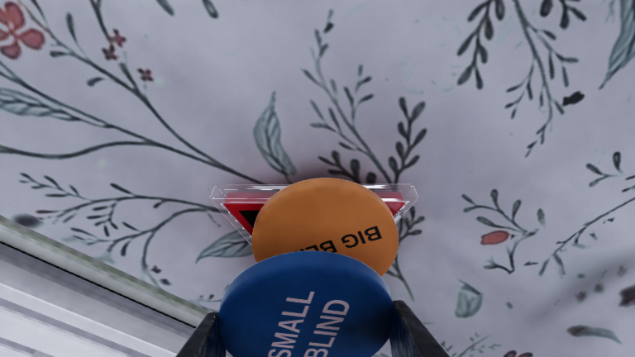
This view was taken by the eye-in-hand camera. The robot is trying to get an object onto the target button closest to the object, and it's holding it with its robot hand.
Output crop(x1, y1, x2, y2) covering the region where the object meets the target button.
crop(160, 67, 450, 357)
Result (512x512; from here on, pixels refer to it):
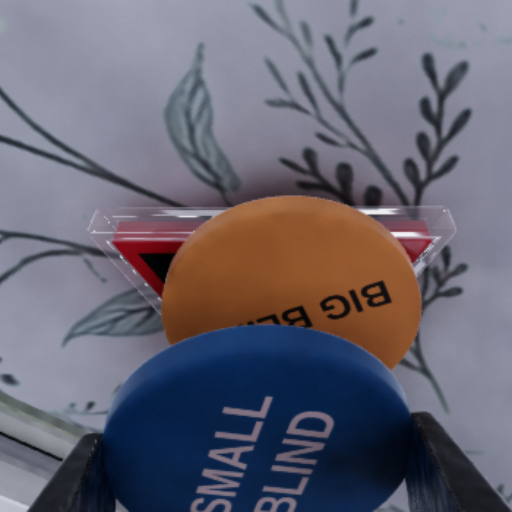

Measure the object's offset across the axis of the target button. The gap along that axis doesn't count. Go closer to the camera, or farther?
Closer.

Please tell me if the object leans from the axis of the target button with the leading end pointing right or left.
left

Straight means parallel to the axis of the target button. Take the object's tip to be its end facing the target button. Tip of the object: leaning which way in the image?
Left

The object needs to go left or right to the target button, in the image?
Right

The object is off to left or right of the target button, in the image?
Left

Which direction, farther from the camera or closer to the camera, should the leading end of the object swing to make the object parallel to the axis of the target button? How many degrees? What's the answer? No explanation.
0 degrees

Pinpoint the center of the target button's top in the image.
[291, 320]

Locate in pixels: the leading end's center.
[259, 432]

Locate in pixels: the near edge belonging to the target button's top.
[293, 210]

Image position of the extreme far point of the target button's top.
[289, 409]

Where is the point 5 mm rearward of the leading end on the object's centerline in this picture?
[260, 459]

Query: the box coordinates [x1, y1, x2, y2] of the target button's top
[159, 211, 422, 408]

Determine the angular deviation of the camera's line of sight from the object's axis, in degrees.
52 degrees

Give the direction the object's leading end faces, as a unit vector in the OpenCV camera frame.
[-0.06, -0.53, 0.84]

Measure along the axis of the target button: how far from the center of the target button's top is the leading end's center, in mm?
21.4 mm

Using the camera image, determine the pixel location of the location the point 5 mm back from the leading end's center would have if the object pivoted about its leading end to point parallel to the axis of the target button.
[258, 459]

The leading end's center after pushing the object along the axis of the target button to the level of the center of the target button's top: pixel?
[261, 339]
